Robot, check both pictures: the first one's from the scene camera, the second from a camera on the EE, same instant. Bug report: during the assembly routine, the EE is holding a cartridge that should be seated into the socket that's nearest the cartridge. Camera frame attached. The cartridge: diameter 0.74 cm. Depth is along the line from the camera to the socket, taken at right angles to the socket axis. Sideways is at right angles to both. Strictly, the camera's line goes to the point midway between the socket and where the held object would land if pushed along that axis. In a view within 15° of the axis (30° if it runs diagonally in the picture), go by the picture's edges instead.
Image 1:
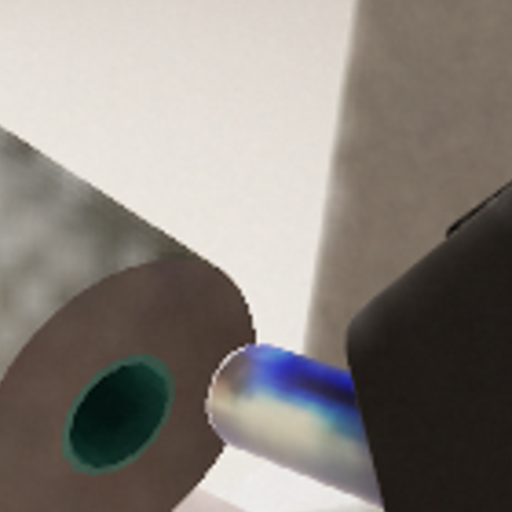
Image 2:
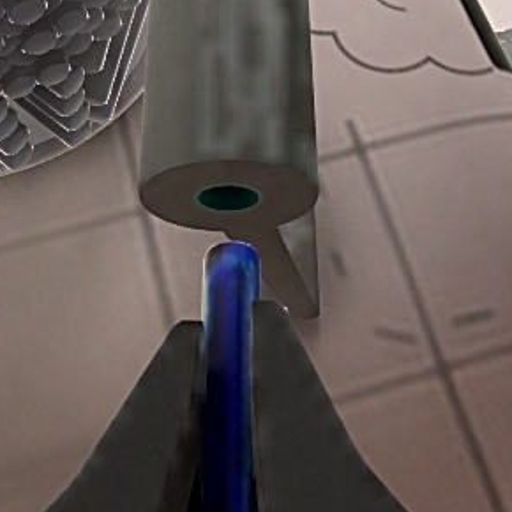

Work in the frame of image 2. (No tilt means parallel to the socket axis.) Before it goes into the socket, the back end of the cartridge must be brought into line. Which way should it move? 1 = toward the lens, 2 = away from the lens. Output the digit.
2

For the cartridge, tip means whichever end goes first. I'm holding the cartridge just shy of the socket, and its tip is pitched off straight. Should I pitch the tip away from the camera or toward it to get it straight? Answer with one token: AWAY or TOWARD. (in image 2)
TOWARD

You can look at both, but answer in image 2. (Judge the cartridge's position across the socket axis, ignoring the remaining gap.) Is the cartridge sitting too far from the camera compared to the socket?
No

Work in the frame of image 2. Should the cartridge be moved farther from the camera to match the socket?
Yes
